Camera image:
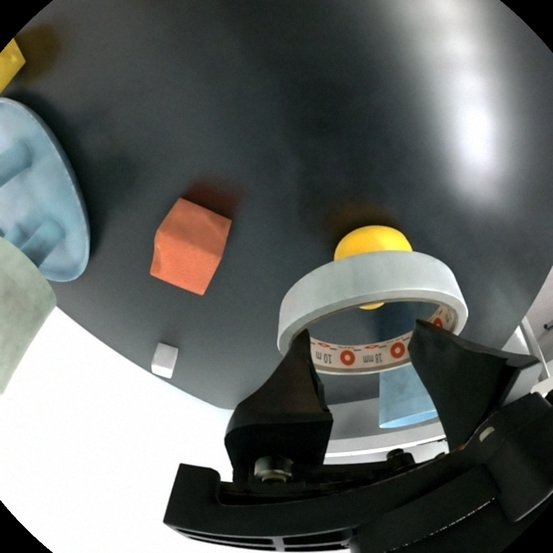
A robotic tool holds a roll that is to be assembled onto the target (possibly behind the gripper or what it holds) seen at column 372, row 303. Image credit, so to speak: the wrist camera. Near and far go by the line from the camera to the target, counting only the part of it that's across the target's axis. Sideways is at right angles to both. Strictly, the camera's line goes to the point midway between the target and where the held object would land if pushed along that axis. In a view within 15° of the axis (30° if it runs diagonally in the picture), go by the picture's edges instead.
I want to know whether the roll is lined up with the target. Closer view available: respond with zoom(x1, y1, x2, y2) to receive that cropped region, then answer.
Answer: zoom(210, 140, 500, 430)
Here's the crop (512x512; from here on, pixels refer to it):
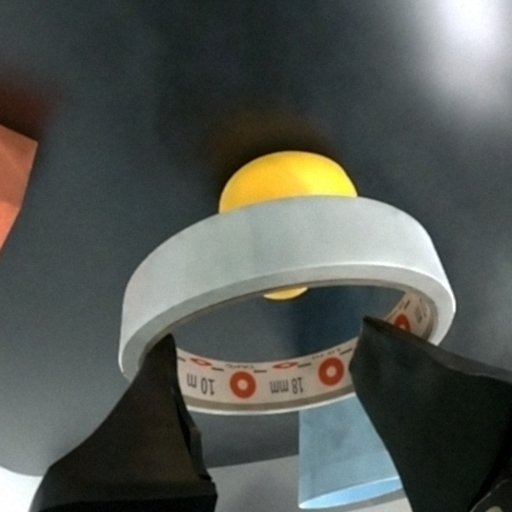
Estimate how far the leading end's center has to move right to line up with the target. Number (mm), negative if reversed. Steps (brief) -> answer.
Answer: Leading end at (282,306), target at (286,288)
Gap along the axis ≈ 7.7 mm
Pushed straight on, it lands at (277,285)
Its miss has a component of 7.3 px left
Scale that way ≈ 3.37 px/mm
Offset = 7.3 / 3.37 = 2.2 mm
Final answer: 2.2
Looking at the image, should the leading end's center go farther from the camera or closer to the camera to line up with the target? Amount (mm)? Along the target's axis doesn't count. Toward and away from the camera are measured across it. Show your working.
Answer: Leading end at (282,306), target at (286,288)
Gap along the axis ≈ 7.7 mm
Pushed straight on, it lands at (277,285)
Its miss has a component of 4.9 px closer to the camera
Scale that way ≈ 1.98 px/mm
Offset = 4.9 / 1.98 = 2.5 mm
Final answer: farther, 2.5 mm
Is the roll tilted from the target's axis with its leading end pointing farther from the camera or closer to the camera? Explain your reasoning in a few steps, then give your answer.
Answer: Leading end at (282,306)
10 mm back along its center line: (287,338)
If it were straight, that would be at (289,337)
The difference has a component of 1.0 px farther from the camera
At about 1.78 px/mm, that's 1.0 / 1.78 = 0.6 mm
Its back end leans asin(0.6 / 10) = 3° that way, so its leading end points closer to the camera
Final answer: closer
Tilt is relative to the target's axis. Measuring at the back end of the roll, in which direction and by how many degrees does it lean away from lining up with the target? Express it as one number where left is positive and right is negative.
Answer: +3°
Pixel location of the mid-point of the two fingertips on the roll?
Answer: (270,350)
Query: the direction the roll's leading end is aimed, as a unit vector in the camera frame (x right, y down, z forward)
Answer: [0.07, -0.77, 0.63]
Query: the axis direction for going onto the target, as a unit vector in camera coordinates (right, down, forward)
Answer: [0.05, -0.72, 0.69]
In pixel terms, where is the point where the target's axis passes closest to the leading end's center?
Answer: (291,309)
